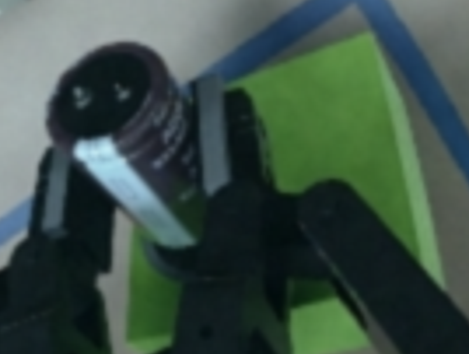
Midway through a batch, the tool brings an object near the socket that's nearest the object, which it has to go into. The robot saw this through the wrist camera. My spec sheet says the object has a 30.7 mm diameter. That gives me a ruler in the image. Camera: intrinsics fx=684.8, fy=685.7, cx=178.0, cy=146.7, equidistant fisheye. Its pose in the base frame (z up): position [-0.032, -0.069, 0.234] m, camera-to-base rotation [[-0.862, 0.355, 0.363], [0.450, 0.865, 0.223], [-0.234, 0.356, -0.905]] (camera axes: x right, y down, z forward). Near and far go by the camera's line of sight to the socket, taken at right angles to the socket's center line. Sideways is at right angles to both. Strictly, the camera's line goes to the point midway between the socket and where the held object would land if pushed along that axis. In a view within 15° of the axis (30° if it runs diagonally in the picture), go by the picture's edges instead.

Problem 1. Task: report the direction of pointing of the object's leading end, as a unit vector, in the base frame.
[0.14, 0.78, -0.61]
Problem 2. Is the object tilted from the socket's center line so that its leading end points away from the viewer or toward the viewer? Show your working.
If it were straight, the object would be seen about 44° from end-on
It's seen about 35° from end-on
Its tail end leans 44 - 35 = 9° toward the viewer, so its leading end points away from the viewer
Final answer: Away
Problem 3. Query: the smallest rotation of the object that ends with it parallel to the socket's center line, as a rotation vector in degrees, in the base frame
[5, 4, 7]
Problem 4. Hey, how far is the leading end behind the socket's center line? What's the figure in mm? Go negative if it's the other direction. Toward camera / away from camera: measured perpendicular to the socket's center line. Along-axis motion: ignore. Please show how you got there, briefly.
Leading end at (185, 197), socket at (203, 213)
Gap along the axis ≈ 9.9 mm
Pushed straight in, it lands at (202, 214)
Its miss has a component of 0.1 px away from the viewer
Scale that way ≈ 2.61 px/mm
Offset = 0.1 / 2.61 = 0.0 mm
Final answer: 0.0
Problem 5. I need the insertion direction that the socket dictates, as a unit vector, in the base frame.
[0.00, 0.84, -0.55]
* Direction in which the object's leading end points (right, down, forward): [0.37, 0.51, 0.78]
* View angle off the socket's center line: 42°
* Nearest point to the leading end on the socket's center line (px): (186, 197)
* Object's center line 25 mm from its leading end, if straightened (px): (136, 149)
